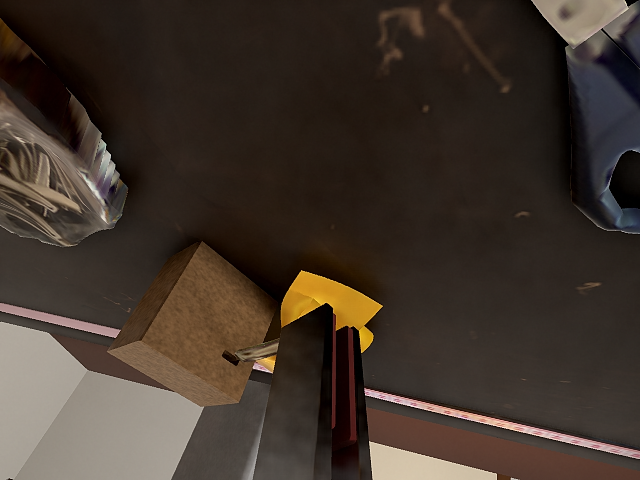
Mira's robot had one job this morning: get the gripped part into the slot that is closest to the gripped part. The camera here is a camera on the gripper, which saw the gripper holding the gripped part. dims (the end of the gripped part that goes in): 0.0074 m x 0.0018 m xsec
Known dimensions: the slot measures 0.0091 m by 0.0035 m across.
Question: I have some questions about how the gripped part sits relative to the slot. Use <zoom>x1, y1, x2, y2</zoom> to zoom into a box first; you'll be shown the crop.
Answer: <zoom>210, 300, 310, 400</zoom>
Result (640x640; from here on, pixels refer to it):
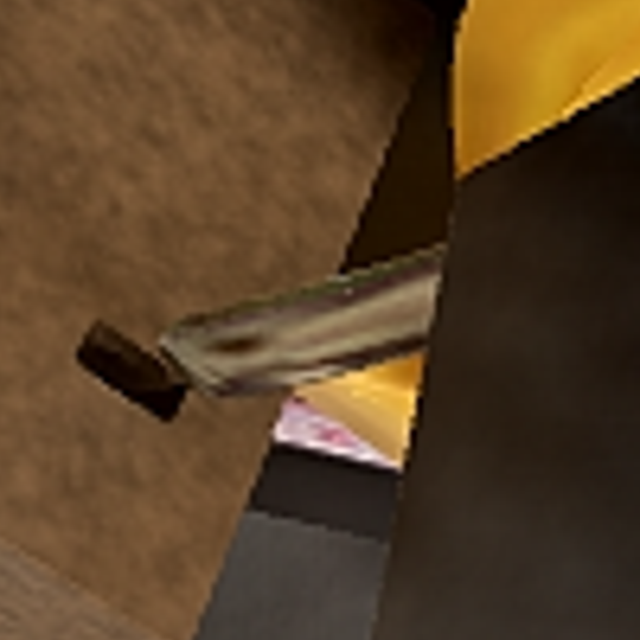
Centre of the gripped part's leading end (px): [179, 366]
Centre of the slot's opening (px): [132, 372]
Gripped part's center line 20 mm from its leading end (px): [369, 321]
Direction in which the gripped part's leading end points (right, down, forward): [-0.72, 0.31, 0.61]
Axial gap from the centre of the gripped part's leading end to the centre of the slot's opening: 3.0 mm
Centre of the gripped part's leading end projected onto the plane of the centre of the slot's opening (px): [154, 372]

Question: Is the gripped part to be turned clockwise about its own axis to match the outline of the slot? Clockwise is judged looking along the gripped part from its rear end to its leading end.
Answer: No

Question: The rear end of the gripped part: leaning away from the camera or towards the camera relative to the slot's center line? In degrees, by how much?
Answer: Away, 1°

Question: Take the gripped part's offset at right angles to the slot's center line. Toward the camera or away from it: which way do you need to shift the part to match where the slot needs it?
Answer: Toward

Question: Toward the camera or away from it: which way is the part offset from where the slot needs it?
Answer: Away

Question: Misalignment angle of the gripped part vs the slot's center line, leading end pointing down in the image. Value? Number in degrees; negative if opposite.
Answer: 1
